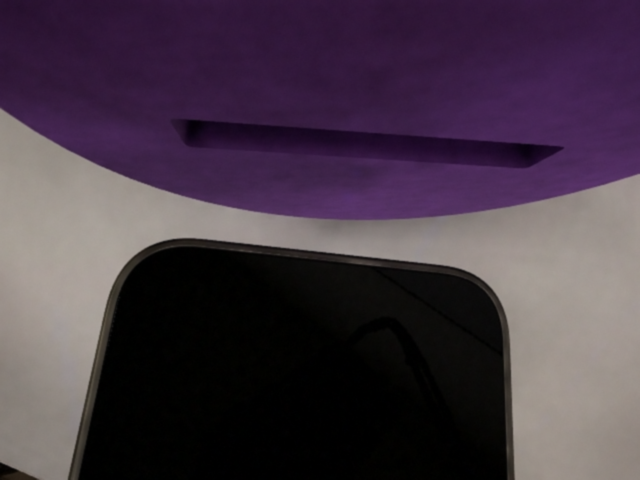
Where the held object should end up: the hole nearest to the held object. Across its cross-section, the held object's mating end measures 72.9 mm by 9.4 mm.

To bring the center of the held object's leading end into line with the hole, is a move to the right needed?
yes

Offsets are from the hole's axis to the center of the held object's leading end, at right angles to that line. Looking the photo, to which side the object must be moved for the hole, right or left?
Right

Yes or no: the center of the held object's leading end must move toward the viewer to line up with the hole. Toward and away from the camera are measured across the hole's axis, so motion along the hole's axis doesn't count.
yes

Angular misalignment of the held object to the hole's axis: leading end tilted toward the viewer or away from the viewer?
away

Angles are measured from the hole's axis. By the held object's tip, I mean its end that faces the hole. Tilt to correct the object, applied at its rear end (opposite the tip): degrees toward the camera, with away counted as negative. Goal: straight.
-3°

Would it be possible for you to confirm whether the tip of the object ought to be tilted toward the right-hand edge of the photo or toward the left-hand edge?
It ought to be tilted toward the left-hand edge.

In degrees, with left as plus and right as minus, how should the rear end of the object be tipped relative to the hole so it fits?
-3°

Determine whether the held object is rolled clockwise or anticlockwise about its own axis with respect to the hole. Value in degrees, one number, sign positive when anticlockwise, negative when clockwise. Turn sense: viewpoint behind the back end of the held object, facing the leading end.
-2

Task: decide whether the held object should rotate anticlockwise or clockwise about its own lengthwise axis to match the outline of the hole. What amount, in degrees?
anticlockwise, 2 degrees
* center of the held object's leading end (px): (323, 255)
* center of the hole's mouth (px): (371, 146)
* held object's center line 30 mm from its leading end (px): (309, 419)
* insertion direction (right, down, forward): [0.02, -0.99, 0.17]
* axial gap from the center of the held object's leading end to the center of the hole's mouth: 21.9 mm
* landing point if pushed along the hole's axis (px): (326, 152)
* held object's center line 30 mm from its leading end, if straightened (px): (320, 417)
